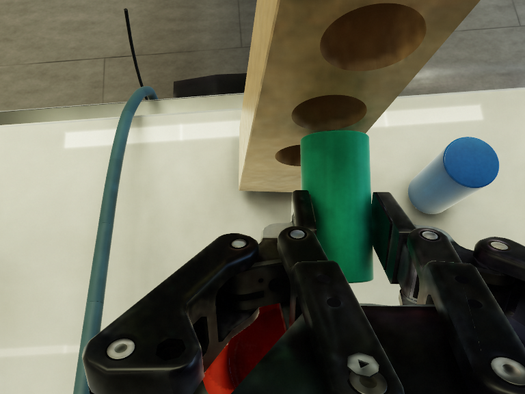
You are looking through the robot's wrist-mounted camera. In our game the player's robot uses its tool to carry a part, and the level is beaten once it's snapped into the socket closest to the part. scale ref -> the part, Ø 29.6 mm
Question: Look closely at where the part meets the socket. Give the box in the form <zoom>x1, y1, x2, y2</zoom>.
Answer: <zoom>200, 40, 470, 310</zoom>
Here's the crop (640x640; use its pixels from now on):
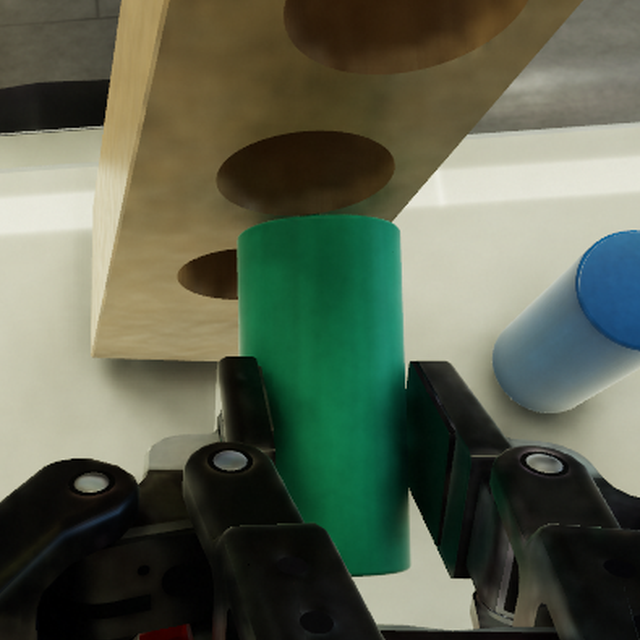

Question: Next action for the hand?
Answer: Tilt the part's back end 11° towards the camera, pivoting on its leading end. Shift the part 2 mm left and 12 mm towards the camera. Then guide it straight in.

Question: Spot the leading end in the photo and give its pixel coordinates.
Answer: [317, 234]

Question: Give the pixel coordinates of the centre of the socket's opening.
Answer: [304, 176]

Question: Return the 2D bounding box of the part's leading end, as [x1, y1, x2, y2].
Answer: [237, 213, 400, 251]

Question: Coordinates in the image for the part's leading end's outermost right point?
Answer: [400, 230]

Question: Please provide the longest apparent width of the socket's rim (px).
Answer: 180 px

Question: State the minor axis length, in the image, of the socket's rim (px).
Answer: 83 px

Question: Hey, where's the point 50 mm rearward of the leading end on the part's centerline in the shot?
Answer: [323, 506]

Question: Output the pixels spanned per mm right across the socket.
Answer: 5.8

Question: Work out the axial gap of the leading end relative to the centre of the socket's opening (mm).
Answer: 6 mm

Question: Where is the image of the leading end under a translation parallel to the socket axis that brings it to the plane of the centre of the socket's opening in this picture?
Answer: [315, 205]

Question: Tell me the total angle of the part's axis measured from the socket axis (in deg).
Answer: 11°
